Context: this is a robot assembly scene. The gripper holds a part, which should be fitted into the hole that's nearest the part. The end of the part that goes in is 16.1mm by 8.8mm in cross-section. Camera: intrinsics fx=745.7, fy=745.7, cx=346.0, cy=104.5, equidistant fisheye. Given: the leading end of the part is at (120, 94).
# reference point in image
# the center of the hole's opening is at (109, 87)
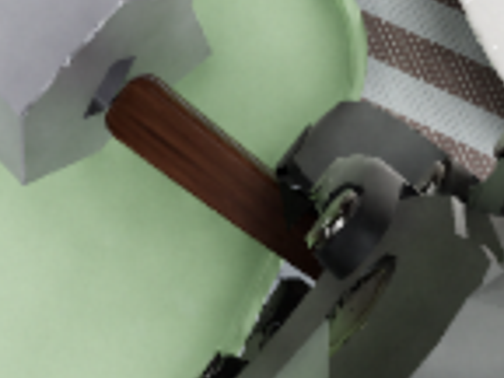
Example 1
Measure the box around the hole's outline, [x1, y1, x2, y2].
[83, 56, 135, 118]
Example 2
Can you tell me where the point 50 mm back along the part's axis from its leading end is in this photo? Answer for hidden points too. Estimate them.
(293, 225)
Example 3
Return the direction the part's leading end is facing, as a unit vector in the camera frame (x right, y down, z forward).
[-0.79, -0.61, -0.12]
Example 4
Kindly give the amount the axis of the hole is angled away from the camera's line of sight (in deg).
69°
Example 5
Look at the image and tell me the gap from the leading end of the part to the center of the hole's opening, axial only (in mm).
3.4 mm
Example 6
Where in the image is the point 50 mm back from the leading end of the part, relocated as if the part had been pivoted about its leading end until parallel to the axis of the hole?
(285, 240)
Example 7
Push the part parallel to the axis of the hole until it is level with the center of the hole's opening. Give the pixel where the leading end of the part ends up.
(110, 85)
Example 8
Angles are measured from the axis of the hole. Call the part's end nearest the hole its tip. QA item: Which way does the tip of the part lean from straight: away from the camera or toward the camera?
The tip leans 12° toward the camera.
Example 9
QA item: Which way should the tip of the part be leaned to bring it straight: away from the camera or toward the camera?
The tip should be leaned 12° away from the camera.
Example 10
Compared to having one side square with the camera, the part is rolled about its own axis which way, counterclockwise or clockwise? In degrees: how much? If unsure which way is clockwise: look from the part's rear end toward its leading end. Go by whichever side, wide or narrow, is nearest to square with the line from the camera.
counterclockwise, 21°
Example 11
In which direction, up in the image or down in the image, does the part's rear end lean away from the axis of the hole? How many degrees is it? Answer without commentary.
up, 4°
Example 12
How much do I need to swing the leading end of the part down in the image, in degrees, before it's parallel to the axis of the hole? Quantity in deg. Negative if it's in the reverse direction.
-4
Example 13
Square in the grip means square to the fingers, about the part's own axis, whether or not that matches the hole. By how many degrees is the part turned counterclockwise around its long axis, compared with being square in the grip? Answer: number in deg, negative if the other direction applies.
7
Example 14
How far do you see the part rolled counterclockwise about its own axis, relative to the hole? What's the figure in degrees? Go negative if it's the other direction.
-9
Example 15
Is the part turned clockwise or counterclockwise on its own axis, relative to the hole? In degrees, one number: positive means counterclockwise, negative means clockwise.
-9
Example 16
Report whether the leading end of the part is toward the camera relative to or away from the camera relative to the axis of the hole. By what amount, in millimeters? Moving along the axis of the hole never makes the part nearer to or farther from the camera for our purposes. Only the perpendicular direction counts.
Can't tell exactly from this view: probably between 5.0 mm toward and 5.0 mm away. A closer look or another angle would help.
